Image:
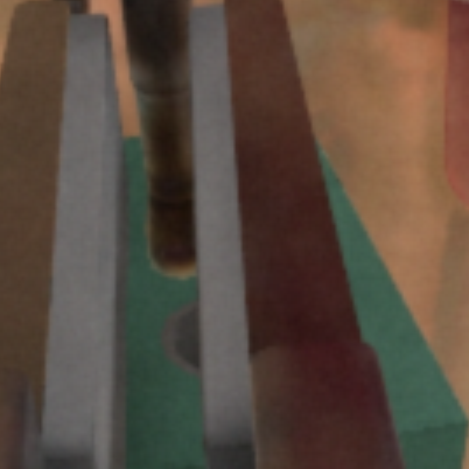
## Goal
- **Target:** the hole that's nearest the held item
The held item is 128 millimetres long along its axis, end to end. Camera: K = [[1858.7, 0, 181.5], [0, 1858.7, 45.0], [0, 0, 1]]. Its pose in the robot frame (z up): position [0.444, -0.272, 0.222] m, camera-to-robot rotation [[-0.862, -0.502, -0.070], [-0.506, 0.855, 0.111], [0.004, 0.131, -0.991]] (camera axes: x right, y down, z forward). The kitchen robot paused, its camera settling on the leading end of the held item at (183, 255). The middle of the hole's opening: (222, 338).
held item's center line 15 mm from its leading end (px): (168, 115)
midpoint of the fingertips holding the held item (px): (157, 95)
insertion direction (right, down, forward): [-0.03, 0.84, 0.54]
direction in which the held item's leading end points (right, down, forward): [0.08, 0.83, 0.55]
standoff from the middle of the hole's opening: 12 mm
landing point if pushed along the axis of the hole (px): (178, 359)
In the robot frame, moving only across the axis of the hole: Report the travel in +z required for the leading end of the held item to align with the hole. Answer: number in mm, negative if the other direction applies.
-3
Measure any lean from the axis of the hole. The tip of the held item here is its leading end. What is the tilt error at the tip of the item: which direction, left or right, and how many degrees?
Right, 6.4°
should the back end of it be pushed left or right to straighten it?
right
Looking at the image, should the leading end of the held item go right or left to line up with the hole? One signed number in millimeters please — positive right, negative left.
4
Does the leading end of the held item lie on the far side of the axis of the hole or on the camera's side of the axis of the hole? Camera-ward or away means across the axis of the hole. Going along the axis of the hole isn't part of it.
camera's side
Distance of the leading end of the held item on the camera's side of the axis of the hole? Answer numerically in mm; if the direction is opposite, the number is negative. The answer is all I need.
3
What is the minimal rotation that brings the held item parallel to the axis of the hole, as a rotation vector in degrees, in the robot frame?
[3, -2, -6]
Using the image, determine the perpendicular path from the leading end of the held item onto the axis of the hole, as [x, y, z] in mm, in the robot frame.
[-2.9, -3.0, -2.8]
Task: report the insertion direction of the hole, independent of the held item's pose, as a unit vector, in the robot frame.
[-0.43, 0.80, -0.42]
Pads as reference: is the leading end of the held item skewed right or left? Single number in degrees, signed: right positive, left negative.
-0.2
